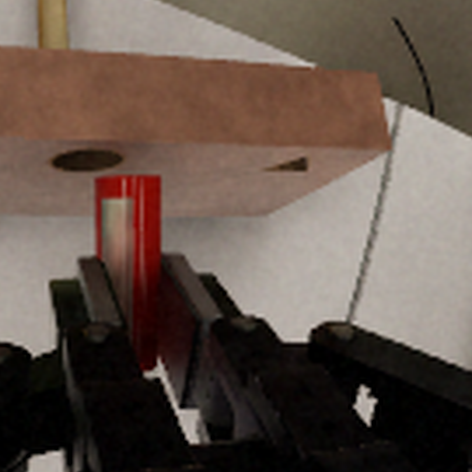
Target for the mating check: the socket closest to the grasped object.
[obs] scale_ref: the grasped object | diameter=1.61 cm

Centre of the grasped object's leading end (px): (127, 176)
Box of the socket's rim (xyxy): [51, 149, 122, 171]
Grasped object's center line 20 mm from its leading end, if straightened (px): (132, 259)
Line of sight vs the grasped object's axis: 89.1°
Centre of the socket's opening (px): (87, 161)
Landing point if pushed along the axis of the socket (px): (125, 147)
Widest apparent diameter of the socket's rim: 71 px
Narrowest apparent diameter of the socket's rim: 21 px
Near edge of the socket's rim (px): (85, 150)
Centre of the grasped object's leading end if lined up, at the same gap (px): (88, 188)
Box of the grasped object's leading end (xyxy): [93, 175, 161, 177]
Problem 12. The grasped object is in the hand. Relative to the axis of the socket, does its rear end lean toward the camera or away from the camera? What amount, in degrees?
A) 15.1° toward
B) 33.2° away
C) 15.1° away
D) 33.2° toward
C
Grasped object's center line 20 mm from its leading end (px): (128, 260)
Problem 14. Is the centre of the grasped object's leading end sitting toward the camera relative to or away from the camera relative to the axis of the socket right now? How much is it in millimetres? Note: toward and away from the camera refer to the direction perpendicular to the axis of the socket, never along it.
Hard to tell from this view: probably between 18.0 mm toward and 6.0 mm toward. I'd look again from closer, or from another side.
